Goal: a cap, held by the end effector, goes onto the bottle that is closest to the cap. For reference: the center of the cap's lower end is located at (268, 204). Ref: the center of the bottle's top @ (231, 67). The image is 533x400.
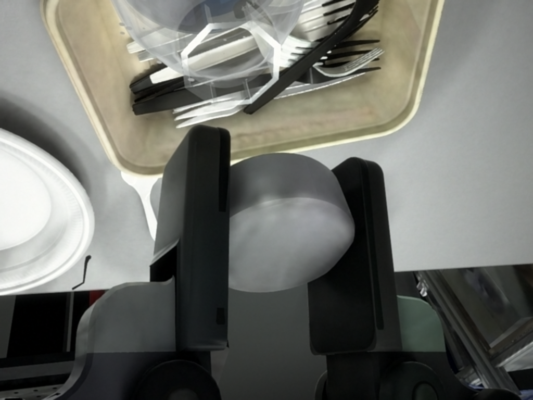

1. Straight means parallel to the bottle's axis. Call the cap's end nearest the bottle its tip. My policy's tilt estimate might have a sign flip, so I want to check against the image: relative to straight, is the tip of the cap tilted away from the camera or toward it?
The tip is tilted away from the camera.

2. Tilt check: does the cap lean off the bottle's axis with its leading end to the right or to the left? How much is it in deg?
0°

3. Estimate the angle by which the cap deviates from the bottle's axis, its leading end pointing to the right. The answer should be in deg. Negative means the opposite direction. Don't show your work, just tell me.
0

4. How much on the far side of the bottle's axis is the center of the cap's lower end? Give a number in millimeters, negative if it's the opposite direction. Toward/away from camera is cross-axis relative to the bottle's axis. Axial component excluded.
+10

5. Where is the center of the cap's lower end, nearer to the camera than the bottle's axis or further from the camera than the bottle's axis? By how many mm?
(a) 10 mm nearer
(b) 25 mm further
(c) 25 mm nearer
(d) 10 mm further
d
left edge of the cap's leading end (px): (198, 222)
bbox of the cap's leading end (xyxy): [195, 149, 339, 248]
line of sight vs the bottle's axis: 36°
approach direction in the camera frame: [-0.19, -0.76, 0.62]
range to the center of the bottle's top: 11.4 cm
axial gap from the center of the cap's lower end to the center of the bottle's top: 34 mm
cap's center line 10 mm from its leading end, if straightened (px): (278, 244)
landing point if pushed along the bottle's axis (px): (242, 99)
